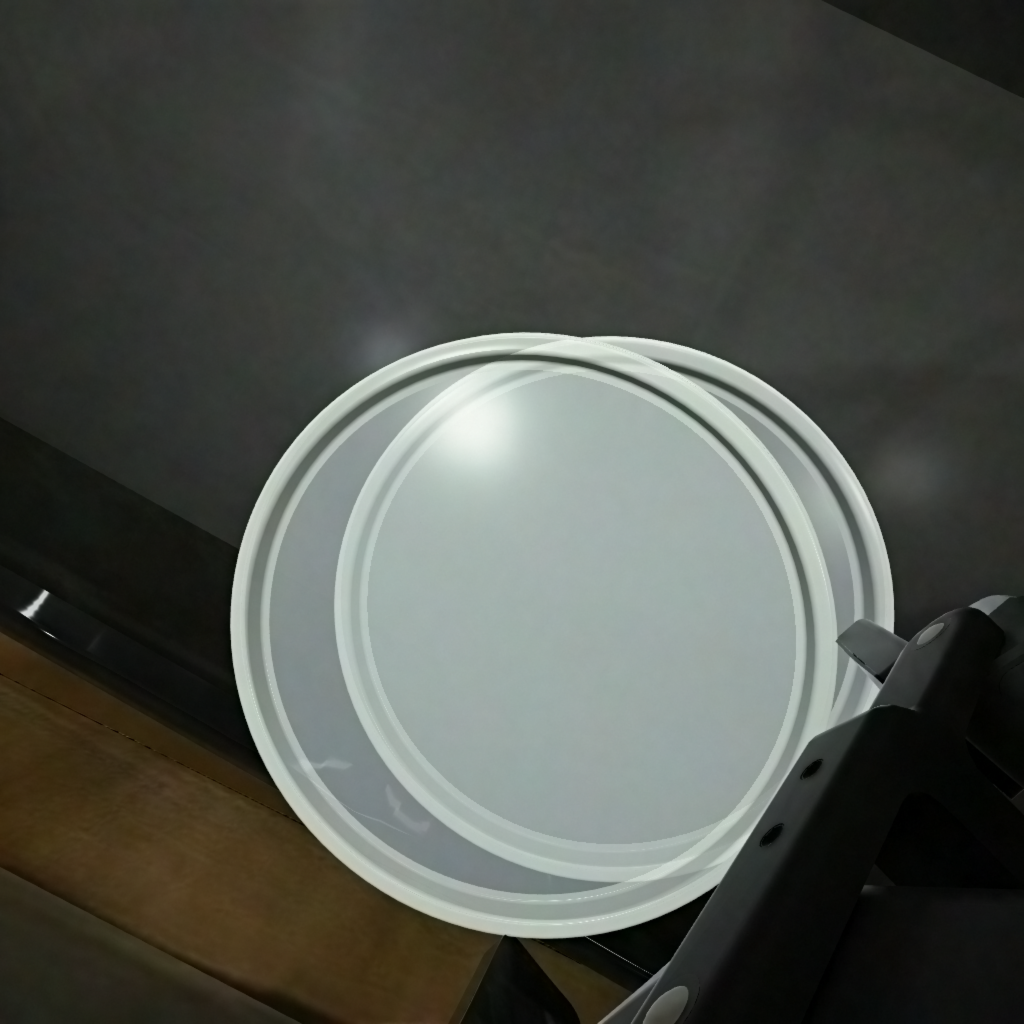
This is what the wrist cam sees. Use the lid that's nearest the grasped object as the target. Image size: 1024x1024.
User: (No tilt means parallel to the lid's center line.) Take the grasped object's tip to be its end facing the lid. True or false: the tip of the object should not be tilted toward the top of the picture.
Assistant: False

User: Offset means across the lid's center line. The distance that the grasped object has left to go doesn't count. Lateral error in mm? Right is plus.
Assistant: -17.0 mm

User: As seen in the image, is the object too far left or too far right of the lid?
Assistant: Too far left

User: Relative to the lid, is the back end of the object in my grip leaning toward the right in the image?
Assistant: No

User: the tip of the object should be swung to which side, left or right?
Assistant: left

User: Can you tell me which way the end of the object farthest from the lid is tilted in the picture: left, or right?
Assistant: Left

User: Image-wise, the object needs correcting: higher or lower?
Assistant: Higher

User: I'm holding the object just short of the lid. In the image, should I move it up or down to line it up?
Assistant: up

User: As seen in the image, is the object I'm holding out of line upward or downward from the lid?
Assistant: downward
